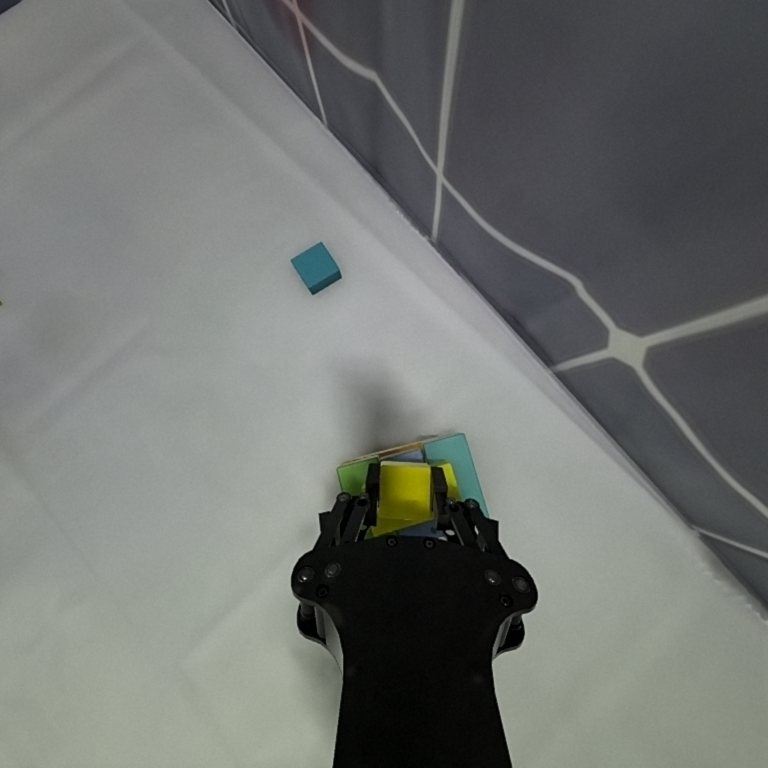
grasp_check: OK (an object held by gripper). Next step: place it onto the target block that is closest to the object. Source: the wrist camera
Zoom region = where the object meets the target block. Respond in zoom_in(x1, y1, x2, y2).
zoom_in(310, 360, 550, 600)
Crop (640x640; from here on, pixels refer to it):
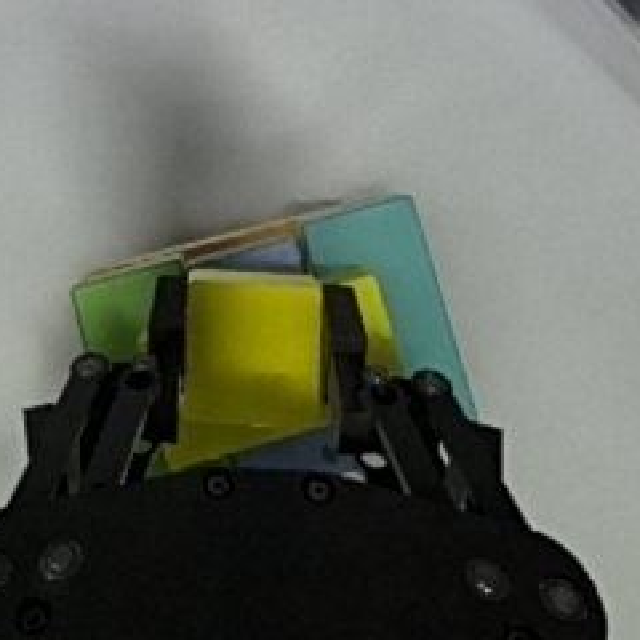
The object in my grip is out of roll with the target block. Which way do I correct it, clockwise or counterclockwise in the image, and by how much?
Counterclockwise, by 18.7°.
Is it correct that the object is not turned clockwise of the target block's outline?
No
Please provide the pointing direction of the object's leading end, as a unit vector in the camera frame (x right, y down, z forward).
[0.02, 0.09, 1.00]
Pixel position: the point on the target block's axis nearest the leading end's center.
(274, 374)
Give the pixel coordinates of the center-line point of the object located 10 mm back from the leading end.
(251, 348)
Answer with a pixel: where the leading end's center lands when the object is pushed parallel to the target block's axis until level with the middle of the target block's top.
(249, 334)
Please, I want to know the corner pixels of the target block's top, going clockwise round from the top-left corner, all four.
(135, 342), (374, 272), (413, 401), (169, 472)
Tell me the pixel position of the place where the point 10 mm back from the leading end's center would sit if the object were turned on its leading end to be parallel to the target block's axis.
(251, 347)
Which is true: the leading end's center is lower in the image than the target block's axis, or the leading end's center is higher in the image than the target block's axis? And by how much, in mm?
higher, 8.4 mm
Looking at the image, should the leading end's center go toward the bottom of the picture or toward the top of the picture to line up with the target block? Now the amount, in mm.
down, 8.4 mm
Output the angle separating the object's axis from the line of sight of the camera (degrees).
14.5 degrees
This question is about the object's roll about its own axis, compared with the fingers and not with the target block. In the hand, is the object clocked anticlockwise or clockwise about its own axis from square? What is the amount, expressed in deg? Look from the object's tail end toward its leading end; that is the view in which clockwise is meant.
clockwise, 0.8 degrees
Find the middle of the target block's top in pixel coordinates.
(273, 371)
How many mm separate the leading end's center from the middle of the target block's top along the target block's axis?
Unclear when looking along the axis: about 0 to 9 mm. A side view would settle it.
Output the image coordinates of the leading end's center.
(249, 337)
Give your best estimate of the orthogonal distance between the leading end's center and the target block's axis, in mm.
10.1 mm
